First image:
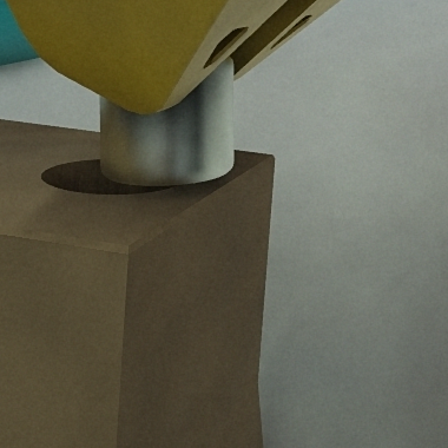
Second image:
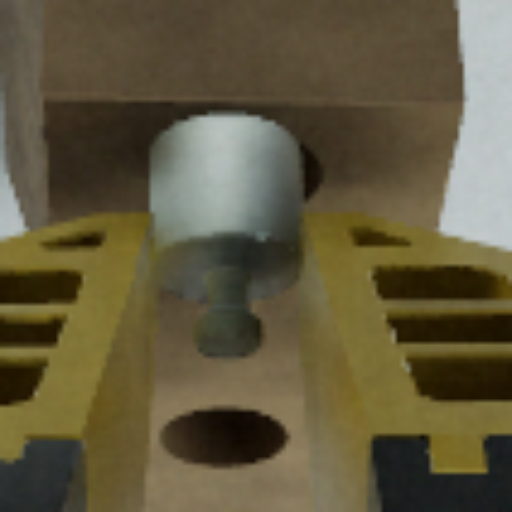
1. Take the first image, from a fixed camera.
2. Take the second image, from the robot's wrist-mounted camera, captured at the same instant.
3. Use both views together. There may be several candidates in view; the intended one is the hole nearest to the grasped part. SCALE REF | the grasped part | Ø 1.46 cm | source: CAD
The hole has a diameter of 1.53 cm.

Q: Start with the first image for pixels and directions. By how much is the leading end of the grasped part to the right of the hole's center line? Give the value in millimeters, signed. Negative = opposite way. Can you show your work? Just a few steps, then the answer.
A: Leading end at (168, 171), hole at (114, 175)
Gap along the axis ≈ 0.7 mm
Pushed straight in, it lands at (168, 177)
Its miss has a component of 53.7 px to the right
Scale that way ≈ 9.2 px/mm
Offset = 53.7 / 9.2 = 5.8 mm
Answer: 5.8
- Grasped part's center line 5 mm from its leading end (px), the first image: (168, 127)
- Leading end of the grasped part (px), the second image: (225, 149)
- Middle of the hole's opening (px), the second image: (244, 175)
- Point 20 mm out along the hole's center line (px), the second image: (246, 356)
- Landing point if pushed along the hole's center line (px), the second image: (225, 143)
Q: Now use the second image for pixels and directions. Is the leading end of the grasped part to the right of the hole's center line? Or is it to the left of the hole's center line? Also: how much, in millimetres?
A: Left, 1.9 mm
